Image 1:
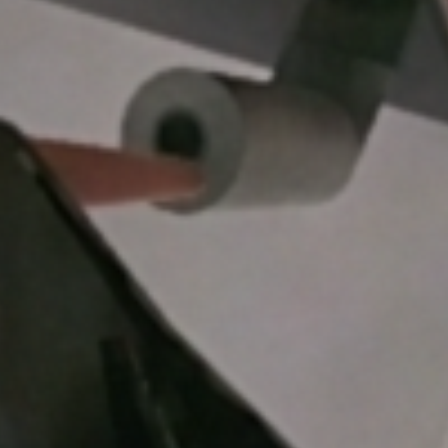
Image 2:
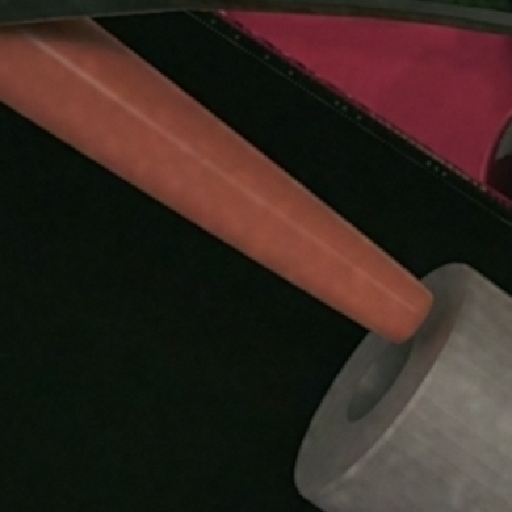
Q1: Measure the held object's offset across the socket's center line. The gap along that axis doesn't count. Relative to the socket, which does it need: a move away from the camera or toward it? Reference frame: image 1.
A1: away
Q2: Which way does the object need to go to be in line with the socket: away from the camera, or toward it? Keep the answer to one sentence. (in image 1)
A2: It needs to go away from the camera.
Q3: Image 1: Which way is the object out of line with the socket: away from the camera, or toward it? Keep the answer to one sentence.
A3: It is out of line toward the camera.
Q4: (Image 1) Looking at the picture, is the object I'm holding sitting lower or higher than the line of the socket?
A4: lower
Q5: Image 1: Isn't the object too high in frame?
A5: No
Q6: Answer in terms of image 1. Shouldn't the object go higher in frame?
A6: Yes
